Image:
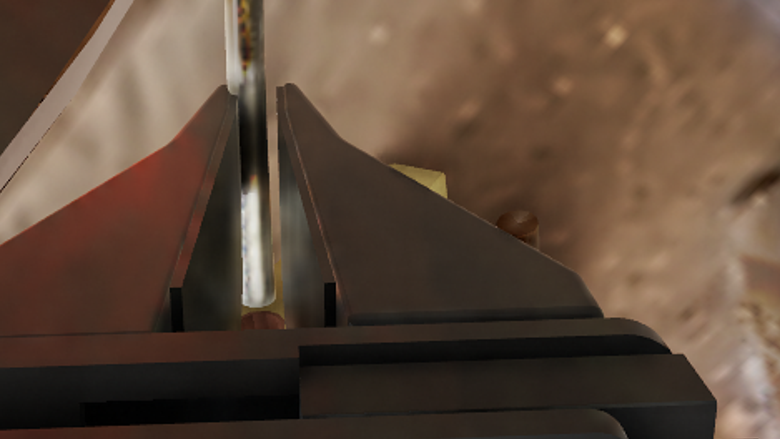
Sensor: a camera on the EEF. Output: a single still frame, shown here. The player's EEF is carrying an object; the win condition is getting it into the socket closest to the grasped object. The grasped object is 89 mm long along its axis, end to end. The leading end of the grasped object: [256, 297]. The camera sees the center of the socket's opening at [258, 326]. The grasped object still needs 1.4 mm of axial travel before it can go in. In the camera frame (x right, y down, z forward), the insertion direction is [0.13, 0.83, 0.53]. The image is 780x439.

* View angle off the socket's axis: 53°
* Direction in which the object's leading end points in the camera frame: [0.00, 0.87, 0.49]
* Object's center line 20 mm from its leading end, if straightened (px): [231, 182]
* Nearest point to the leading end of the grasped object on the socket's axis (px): [256, 318]
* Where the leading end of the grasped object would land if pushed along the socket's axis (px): [258, 304]

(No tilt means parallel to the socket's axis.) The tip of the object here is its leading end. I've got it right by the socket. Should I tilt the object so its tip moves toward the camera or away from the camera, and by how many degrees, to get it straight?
Tip away from the camera, 2°

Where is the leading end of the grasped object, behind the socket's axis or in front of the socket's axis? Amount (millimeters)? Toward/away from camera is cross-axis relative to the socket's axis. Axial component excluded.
5.1 mm behind

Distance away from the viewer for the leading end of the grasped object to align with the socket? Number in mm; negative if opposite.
-5.1

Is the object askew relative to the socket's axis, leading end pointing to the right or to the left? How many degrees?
8° left

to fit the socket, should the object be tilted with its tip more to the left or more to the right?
right
